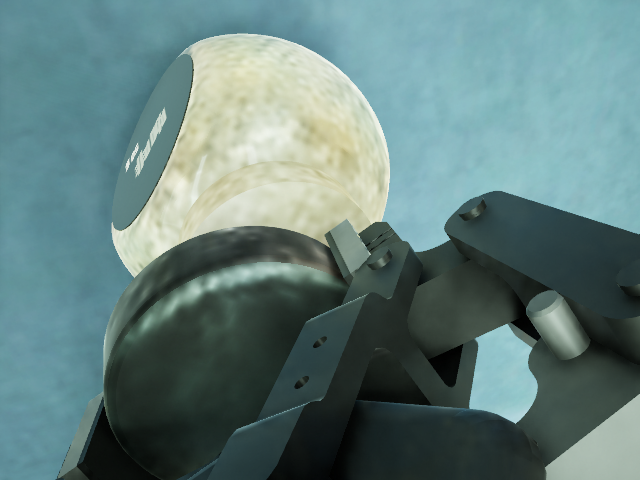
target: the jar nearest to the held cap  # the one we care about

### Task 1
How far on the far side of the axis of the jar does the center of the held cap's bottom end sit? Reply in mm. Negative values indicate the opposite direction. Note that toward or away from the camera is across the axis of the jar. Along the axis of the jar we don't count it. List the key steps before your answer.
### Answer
Leading end at (243, 346), jar at (282, 273)
Gap along the axis ≈ 21.6 mm
Pushed straight on, it lands at (229, 295)
Its miss has a component of 4.7 px to the far side
Scale that way ≈ 3.07 px/mm
Offset = 4.7 / 3.07 = 1.5 mm
Final answer: 1.5
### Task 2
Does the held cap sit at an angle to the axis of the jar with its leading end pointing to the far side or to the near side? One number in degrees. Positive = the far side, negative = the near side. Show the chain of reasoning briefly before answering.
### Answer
If it were straight, the held cap would be seen about 40° from end-on
It's seen about 36° from end-on
Its tail end leans 40 - 36 = 4° to the near side, so its leading end points to the far side
Final answer: 4
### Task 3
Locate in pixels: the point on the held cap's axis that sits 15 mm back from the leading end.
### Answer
(253, 384)
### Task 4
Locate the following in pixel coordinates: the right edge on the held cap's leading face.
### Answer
(368, 303)
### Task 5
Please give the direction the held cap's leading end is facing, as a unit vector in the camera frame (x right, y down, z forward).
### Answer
[-0.25, -0.45, 0.86]
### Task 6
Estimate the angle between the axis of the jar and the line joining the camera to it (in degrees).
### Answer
35°
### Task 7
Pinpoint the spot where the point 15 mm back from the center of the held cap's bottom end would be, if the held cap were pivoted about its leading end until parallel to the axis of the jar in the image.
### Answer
(254, 387)
